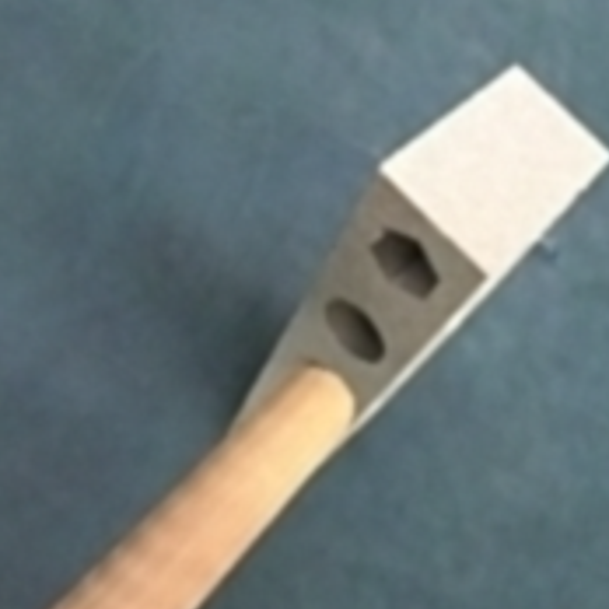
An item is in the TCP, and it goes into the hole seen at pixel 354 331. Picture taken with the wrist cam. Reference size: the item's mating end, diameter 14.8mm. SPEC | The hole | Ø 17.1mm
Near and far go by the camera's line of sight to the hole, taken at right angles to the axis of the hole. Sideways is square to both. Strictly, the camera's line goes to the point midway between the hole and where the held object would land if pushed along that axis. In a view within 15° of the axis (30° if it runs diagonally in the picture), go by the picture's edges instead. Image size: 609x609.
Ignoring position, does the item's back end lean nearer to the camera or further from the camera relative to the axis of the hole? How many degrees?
21 degrees nearer
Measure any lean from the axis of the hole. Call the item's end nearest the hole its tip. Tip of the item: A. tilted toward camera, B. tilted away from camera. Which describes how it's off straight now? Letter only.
B
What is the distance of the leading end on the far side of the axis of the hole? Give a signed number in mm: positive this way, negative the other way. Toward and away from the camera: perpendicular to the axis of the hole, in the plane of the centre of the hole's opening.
-11.7
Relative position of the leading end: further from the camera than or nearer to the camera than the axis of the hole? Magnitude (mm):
11.7 mm nearer
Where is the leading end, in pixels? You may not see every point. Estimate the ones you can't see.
[323, 395]
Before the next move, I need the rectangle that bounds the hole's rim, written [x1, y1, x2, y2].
[324, 298, 385, 363]
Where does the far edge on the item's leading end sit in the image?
[305, 412]
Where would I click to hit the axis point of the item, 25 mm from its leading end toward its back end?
[257, 468]
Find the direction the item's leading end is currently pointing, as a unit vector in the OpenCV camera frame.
[0.35, -0.31, 0.88]
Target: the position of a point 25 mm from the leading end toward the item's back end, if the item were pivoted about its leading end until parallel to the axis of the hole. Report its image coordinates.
[231, 477]
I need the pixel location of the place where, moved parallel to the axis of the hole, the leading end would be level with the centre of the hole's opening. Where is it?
[392, 332]
